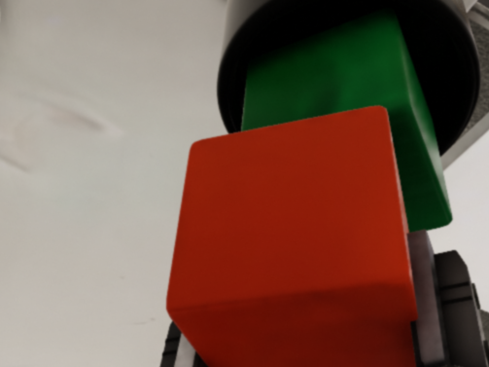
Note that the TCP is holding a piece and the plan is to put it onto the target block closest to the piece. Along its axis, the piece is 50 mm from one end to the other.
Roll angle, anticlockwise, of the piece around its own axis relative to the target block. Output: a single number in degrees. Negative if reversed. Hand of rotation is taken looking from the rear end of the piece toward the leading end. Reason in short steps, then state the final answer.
Across its leading end, its midline runs from [221, 201] to [398, 171]
Matched to the target block, that would run from [226, 210] to [395, 161]
So it's rolled about 9° clockwise
=> -9
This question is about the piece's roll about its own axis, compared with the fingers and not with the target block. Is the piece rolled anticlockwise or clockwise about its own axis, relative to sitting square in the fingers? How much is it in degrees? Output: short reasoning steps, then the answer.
Across its leading end, its midline runs from [221, 201] to [398, 171]
Square in the fingers, that would run from [224, 207] to [396, 164]
So it's rolled about 7° clockwise
=> Clockwise, 7°
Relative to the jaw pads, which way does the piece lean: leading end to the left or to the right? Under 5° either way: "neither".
neither
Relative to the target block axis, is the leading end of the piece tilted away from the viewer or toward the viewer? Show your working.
If it were straight, the piece would be seen about 45° from end-on
It's seen about 47° from end-on
Its rear end leans 47 - 45 = 2° away from the viewer, so its leading end points toward the viewer
=> Toward
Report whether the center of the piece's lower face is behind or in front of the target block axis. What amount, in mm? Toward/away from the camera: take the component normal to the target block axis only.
In front, 11.1 mm
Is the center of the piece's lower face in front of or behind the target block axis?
In front
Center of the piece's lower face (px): [306, 187]
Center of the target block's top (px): [350, 195]
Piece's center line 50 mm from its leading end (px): [308, 353]
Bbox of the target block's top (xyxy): [235, 106, 455, 263]
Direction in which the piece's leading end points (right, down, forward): [0.04, -0.77, 0.64]
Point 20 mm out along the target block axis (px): [353, 249]
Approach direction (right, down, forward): [0.05, -0.74, 0.67]
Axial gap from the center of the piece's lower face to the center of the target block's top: 6.8 mm
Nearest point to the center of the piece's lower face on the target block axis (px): [351, 213]
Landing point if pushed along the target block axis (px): [306, 169]
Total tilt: 2°
